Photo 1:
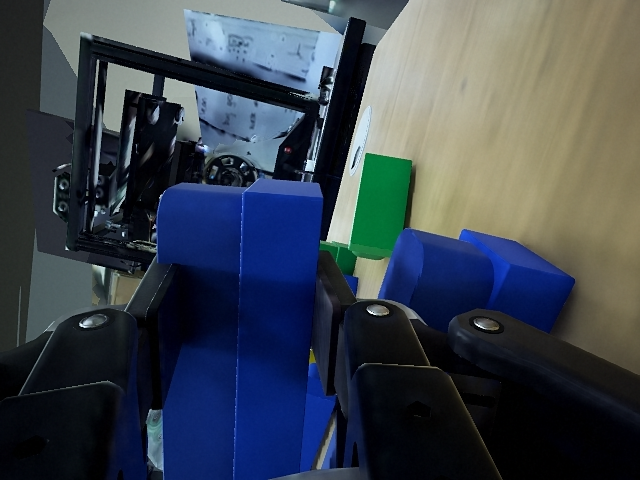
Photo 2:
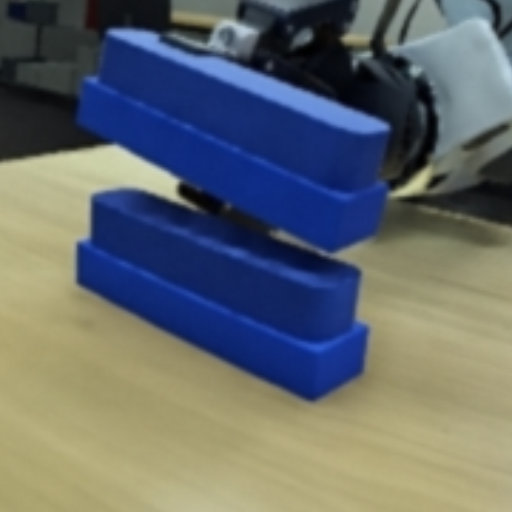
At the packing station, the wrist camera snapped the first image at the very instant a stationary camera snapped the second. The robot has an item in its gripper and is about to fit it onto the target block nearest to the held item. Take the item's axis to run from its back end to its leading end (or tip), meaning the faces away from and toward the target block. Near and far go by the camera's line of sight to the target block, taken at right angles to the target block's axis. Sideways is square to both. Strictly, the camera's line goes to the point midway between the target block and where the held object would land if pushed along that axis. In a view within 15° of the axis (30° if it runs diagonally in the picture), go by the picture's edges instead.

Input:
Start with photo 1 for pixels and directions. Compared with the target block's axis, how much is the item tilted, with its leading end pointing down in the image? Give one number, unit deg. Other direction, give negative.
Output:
-6.9
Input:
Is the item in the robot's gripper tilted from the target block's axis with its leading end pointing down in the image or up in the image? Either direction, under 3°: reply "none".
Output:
Up
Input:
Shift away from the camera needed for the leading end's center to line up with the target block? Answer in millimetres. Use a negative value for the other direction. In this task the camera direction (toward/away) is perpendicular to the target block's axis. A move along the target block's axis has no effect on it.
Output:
6
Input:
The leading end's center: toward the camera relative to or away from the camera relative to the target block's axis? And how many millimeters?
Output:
Toward, 6 mm
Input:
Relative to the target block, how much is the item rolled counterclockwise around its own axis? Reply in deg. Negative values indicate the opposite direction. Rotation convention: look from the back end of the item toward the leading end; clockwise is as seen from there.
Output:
3.9
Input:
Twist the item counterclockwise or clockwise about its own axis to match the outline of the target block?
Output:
Clockwise
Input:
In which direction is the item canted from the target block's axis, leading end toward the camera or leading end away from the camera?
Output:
Toward
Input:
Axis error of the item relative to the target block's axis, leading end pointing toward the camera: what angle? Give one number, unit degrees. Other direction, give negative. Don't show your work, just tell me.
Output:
5.5
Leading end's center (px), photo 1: (303, 388)
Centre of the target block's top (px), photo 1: (355, 402)
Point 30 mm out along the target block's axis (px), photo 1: (268, 387)
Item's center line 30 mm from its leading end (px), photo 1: (208, 383)
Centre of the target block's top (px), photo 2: (212, 230)
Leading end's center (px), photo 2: (213, 175)
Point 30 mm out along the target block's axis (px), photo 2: (218, 151)
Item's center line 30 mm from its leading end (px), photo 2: (229, 98)
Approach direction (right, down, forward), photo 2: [-0.13, 0.98, 0.18]
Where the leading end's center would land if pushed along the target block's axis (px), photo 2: (209, 224)
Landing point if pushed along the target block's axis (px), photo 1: (361, 398)
